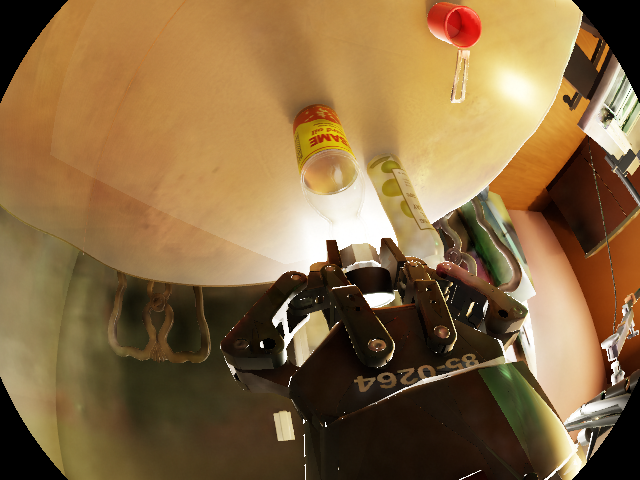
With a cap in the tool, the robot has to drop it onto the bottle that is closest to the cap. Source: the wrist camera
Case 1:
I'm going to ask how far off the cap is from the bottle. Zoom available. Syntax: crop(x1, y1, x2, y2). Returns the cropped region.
crop(300, 210, 400, 310)
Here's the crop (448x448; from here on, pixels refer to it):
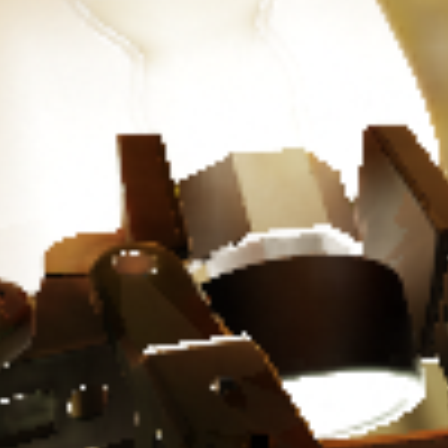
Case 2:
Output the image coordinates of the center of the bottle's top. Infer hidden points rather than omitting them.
[268, 274]
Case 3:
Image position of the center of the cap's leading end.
[284, 304]
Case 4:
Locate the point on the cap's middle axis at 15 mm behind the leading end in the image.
[299, 402]
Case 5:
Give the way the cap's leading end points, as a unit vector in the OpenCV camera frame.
[-0.07, -0.84, 0.54]
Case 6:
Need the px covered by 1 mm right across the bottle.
6.5
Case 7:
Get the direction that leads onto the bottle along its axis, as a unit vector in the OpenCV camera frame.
[-0.16, -0.82, 0.54]
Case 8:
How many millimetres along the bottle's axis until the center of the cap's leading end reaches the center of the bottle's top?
7.9 mm
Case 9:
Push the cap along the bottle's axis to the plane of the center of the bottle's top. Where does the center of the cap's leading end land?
[271, 256]
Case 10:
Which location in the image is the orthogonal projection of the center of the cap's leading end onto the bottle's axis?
[280, 321]
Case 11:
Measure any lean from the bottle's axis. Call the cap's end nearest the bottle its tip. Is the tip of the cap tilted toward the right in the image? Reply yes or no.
yes
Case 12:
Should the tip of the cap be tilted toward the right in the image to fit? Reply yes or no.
no
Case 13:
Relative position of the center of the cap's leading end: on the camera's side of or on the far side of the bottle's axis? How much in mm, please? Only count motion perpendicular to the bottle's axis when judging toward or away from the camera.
Camera's side, 6.0 mm
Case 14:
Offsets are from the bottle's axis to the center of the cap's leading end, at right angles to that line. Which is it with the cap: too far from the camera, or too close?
Too close to the camera, 6.0 mm.
